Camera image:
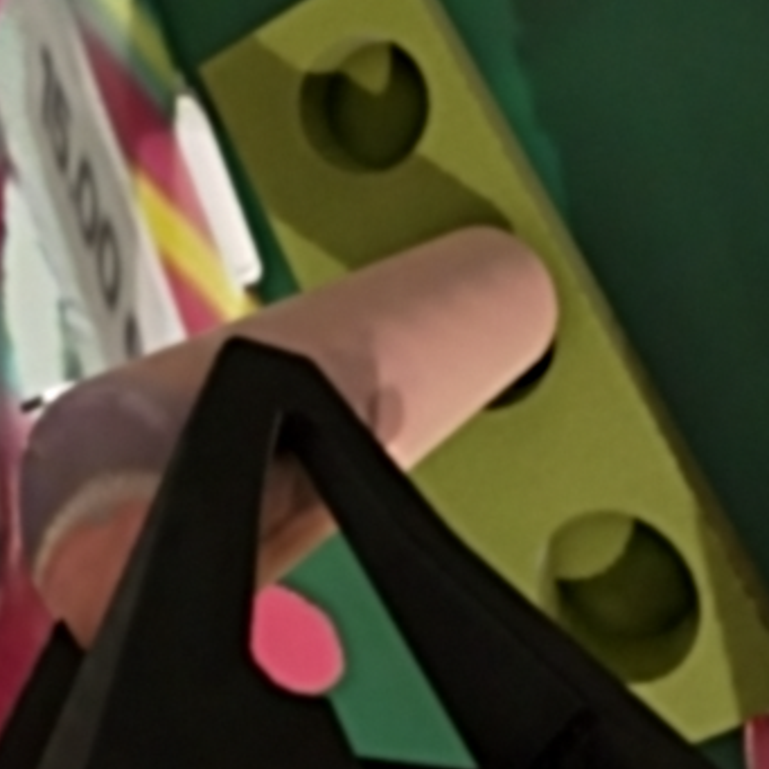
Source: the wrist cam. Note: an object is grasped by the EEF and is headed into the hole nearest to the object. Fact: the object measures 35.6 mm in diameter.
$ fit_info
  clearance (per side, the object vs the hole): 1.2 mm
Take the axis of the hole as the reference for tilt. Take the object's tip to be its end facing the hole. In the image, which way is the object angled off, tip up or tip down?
Tip up

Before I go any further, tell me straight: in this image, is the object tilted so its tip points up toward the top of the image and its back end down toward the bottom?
Yes

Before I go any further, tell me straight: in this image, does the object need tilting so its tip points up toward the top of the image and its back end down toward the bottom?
No

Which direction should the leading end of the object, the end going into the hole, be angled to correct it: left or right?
left

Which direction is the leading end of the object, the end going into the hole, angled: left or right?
right

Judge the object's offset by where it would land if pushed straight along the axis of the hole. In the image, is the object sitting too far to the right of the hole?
Yes

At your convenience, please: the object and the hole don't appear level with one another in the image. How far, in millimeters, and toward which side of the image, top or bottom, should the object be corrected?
Toward the bottom, 9.5 mm
